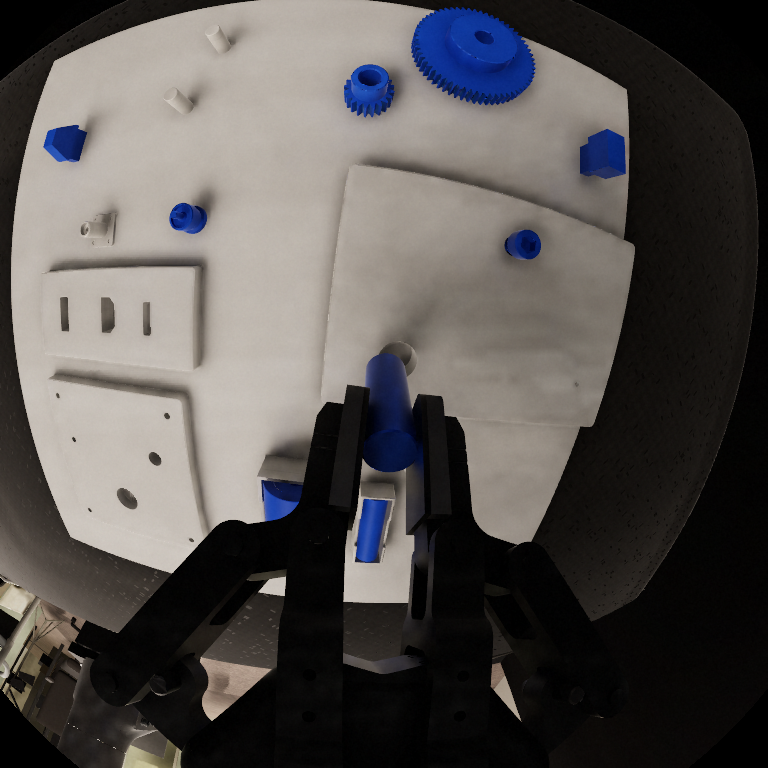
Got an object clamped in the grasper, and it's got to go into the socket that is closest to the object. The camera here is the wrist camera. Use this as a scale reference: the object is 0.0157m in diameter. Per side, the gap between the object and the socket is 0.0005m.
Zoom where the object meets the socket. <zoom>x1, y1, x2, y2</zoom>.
<zoom>290, 310, 440, 460</zoom>
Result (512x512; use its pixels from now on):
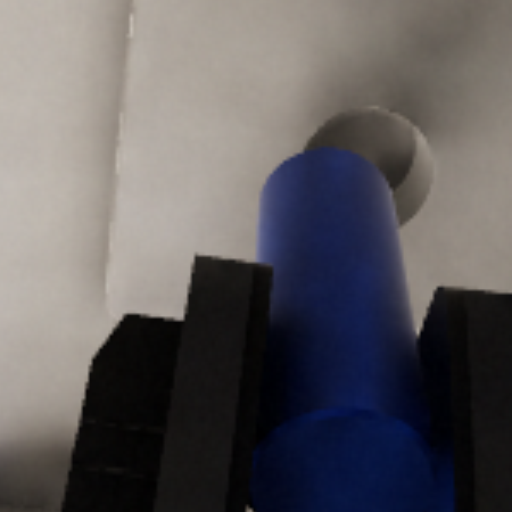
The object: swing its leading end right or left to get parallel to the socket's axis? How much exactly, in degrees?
left, 7°
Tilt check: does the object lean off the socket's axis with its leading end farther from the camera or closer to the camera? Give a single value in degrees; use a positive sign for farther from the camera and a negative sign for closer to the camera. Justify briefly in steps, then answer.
Leading end at [326, 207]
30 mm back along its center line: [334, 354]
If it were straight, that would be at [353, 302]
The difference has a component of 45.0 px farther from the camera
At about 9.91 px/mm, that's 45.0 / 9.91 = 4.5 mm
Its back end leans asin(4.5 / 30) = 9° that way, so its leading end points closer to the camera
So: -9
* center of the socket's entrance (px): [366, 173]
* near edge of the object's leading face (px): [302, 149]
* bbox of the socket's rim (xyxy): [300, 107, 432, 235]
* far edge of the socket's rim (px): [388, 232]
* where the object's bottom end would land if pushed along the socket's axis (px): [318, 180]
